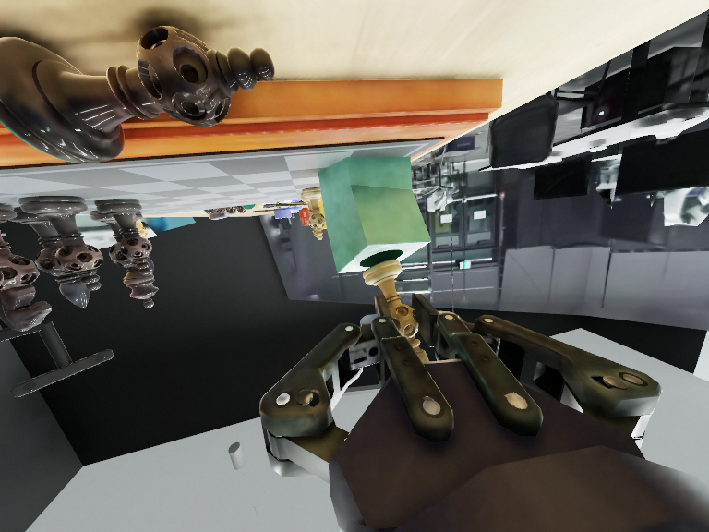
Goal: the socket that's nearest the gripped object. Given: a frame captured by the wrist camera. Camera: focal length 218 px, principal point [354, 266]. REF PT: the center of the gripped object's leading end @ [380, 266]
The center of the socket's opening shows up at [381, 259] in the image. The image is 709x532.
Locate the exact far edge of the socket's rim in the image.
[382, 264]
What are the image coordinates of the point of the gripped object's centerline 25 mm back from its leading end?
[391, 297]
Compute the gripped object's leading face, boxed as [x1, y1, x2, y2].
[362, 258, 398, 274]
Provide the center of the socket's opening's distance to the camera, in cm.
16.8 cm
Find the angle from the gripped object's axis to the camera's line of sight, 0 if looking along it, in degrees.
77°
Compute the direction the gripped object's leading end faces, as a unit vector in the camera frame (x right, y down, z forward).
[-0.32, -0.91, 0.26]
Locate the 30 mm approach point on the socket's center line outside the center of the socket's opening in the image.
[392, 297]
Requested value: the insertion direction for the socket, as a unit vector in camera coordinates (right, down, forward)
[-0.25, -0.93, 0.28]
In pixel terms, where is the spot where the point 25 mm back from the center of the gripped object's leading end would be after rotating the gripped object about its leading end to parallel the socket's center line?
[389, 297]
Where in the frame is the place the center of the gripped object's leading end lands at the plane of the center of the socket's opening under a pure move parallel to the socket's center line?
[378, 261]
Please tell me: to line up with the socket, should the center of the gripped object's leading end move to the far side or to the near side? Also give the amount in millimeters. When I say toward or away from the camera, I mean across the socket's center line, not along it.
Can't tell exactly from this view: somewhere between 14.0 mm to the near side and 2.0 mm to the near side. A closer look or another angle would help.
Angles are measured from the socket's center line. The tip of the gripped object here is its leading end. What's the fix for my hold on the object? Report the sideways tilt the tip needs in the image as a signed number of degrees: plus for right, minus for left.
4°
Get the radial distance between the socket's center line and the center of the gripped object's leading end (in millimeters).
5.5 mm
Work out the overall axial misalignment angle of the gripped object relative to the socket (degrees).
4°
